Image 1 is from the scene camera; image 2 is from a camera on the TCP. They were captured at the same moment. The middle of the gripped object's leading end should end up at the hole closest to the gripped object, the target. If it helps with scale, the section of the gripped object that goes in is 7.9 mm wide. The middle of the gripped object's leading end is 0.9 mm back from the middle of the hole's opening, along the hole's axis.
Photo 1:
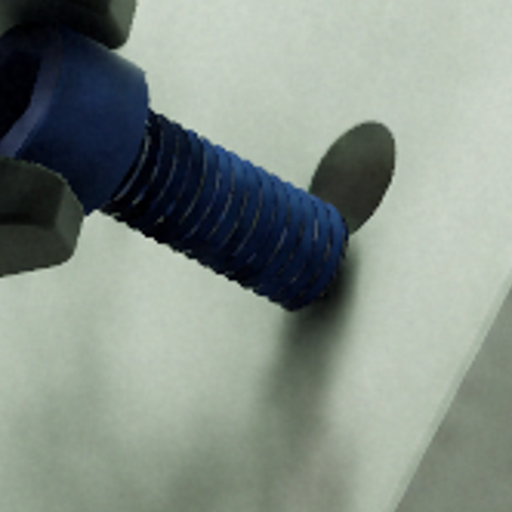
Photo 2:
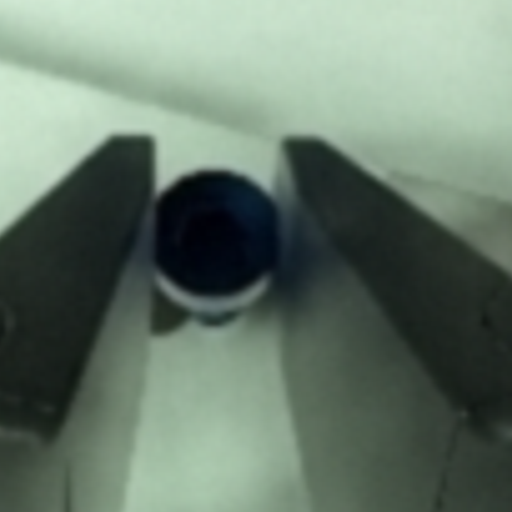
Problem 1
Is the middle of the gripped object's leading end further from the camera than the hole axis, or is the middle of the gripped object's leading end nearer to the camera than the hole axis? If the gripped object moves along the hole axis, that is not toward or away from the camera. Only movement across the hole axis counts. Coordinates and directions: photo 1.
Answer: nearer
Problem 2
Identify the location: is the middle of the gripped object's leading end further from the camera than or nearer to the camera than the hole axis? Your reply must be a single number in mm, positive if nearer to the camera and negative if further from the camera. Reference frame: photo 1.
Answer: 2.4
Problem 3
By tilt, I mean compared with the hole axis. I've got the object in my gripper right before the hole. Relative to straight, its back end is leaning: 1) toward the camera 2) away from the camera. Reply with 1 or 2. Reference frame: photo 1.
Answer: 2
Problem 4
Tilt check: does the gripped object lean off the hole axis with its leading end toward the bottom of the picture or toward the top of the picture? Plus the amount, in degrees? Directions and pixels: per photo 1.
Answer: up, 1 deg
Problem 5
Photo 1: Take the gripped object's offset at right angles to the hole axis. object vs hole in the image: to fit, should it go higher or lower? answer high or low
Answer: high
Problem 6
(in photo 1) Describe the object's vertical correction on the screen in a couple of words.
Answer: Move it up
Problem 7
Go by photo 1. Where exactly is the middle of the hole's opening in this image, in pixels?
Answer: (349, 181)
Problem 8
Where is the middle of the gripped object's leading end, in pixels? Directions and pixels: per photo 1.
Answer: (315, 260)
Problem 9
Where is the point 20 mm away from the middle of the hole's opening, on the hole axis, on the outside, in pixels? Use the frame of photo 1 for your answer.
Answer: (137, 62)
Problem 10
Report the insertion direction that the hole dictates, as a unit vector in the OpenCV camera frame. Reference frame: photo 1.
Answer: [0.74, 0.40, 0.55]
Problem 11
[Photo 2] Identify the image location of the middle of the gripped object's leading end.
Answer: (213, 292)
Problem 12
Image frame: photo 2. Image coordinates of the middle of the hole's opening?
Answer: (156, 296)
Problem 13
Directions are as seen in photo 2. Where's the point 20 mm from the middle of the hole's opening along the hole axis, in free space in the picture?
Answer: (148, 247)
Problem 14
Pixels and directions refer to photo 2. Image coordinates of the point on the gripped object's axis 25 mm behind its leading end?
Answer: (213, 239)
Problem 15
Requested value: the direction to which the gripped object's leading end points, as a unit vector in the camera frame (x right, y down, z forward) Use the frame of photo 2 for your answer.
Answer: [0.05, 0.43, 0.90]
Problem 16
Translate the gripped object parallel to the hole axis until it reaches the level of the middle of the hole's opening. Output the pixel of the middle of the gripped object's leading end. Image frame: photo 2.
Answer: (213, 294)
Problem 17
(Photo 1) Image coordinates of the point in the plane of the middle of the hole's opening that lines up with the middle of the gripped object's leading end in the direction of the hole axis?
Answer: (324, 266)
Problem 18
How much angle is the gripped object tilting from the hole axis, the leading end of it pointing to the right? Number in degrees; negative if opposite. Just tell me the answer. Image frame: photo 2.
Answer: 0
